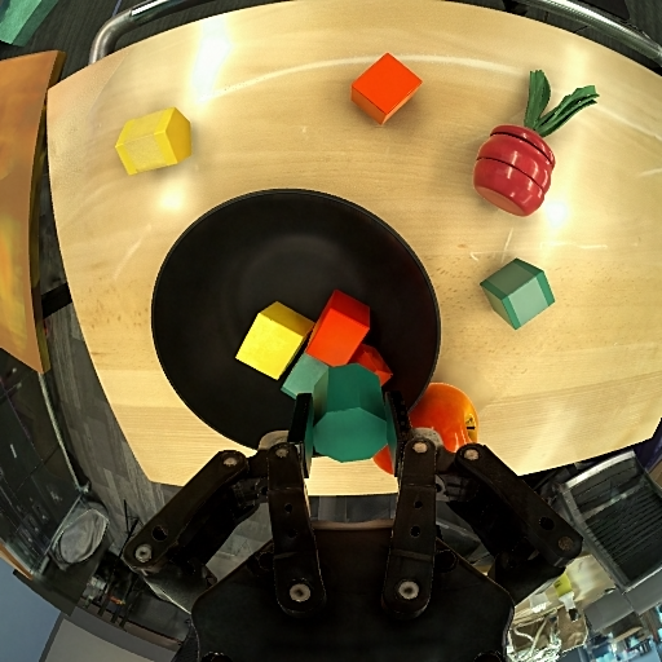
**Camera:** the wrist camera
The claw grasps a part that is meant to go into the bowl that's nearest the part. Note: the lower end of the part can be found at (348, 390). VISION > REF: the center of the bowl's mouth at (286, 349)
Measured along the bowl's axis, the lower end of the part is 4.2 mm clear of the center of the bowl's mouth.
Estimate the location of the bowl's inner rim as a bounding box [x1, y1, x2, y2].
[153, 194, 436, 455]

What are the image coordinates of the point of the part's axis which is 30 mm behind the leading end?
(349, 428)

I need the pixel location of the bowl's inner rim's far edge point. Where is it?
(279, 454)

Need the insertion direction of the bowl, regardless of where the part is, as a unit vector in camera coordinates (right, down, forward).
[0.04, -0.41, 0.91]

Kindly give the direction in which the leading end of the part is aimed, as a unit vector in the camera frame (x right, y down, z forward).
[0.03, -0.47, 0.88]

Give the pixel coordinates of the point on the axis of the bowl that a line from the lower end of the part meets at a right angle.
(285, 352)

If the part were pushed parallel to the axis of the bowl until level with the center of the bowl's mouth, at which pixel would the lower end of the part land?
(348, 386)

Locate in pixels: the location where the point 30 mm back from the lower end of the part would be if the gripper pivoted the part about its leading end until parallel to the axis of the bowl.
(349, 425)

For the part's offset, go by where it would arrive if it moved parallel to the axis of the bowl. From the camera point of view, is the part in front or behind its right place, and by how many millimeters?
Behind, 19 mm

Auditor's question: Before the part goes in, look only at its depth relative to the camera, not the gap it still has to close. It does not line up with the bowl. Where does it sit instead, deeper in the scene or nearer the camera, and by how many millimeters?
Deeper in the scene, 19 mm

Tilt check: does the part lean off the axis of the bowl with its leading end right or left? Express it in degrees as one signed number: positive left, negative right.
1

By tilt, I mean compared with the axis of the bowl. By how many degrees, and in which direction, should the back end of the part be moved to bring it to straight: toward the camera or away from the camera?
4°, toward the camera

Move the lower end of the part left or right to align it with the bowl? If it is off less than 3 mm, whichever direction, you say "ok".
Left

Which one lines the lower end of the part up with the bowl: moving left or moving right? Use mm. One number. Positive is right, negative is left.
-37
